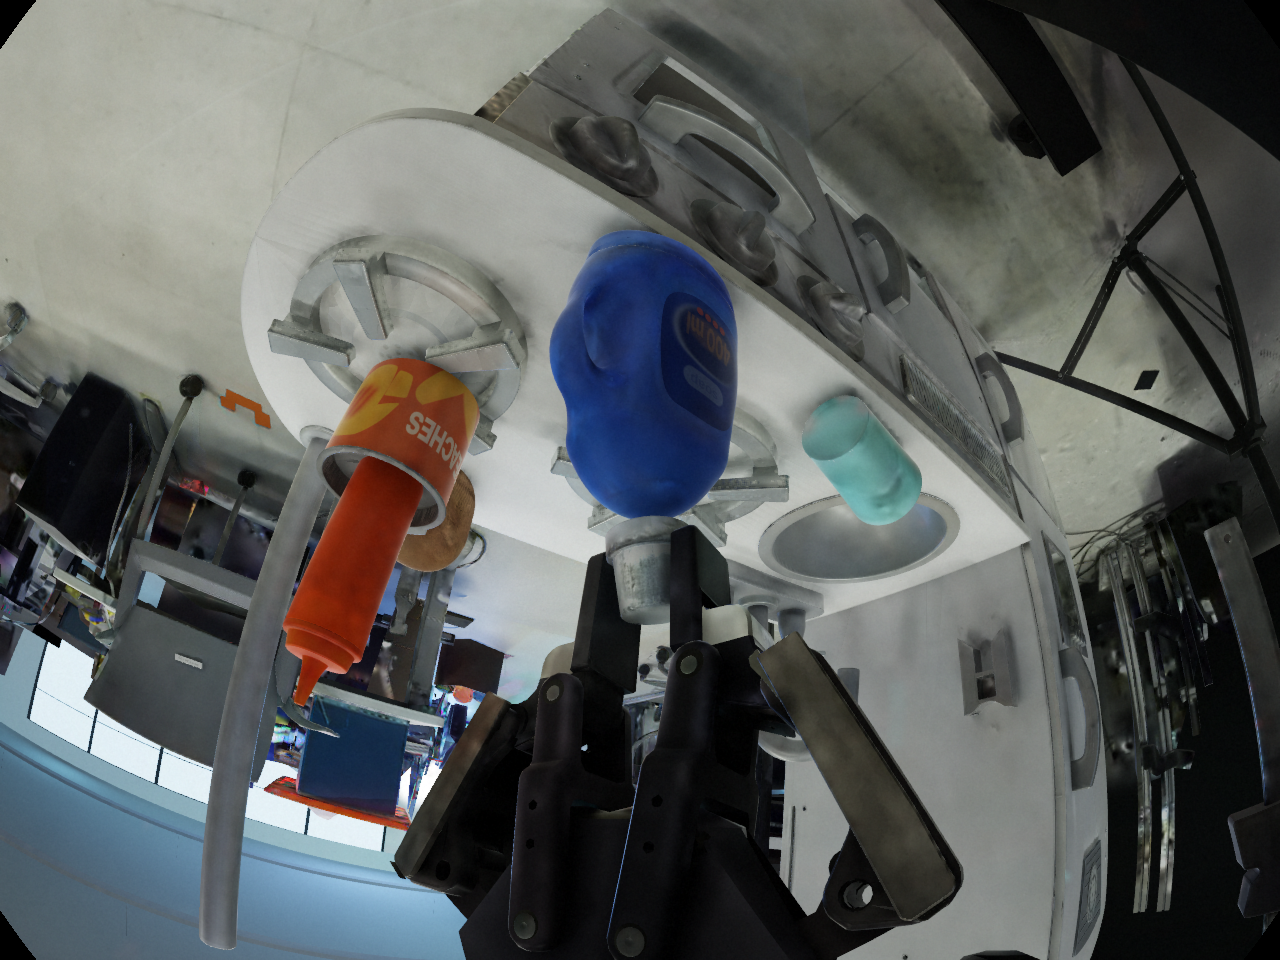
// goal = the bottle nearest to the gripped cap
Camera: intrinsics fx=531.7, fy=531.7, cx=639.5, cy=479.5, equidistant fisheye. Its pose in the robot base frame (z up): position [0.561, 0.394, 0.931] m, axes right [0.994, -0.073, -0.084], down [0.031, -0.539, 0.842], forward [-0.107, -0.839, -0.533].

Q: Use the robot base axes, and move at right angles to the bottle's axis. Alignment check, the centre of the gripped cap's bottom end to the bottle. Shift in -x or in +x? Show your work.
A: Move right ≈ -5.0 mm, along [0.99, -0.11, 0.00]
Move away from the camera ≈ -2.9 mm, along [-0.11, -0.99, 0.00]
x: -5.0 × 0.99 + -2.9 × -0.11 = -4.6 mm
Final answer: -x

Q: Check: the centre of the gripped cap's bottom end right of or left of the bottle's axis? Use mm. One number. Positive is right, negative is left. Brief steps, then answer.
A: Leading end at x=648, y=535, bottle at x=634, y=508
Gap along the axis ≈ 7.0 mm
Pushed straight on, it lands at x=650, y=514
Its miss has a component of 17.1 px right
Scale that way ≈ 3.39 px/mm
Offset = 17.1 / 3.39 = 5.0 mm
Final answer: 5.0

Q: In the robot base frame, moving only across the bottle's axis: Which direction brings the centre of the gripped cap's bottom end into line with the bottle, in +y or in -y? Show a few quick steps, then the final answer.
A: Move right ≈ -5.0 mm, along [0.99, -0.11, 0.00]
Move away from the camera ≈ -2.9 mm, along [-0.11, -0.99, 0.00]
y: -5.0 × -0.11 + -2.9 × -0.99 = 3.4 mm
Final answer: +y

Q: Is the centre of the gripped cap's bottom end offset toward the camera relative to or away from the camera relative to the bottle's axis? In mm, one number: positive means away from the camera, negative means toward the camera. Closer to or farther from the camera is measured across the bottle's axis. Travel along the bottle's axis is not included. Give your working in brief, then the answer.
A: Leading end at x=648, y=535, bottle at x=634, y=508
Gap along the axis ≈ 7.0 mm
Pushed straight on, it lands at x=650, y=514
Its miss has a component of 4.7 px away from the camera
Scale that way ≈ 1.64 px/mm
Offset = 4.7 / 1.64 = 2.9 mm
Final answer: 2.9

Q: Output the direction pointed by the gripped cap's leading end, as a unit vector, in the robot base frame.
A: [-0.15, 0.02, -0.99]

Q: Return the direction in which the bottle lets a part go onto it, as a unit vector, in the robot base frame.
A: [0.00, 0.00, -1.00]

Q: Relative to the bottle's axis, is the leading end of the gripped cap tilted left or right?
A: Left
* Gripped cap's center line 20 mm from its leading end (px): x=654, y=600
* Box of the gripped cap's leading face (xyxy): [605, 514, 692, 553]
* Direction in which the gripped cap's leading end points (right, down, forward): [-0.07, -0.85, 0.53]
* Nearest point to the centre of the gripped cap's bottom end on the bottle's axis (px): x=631, y=529
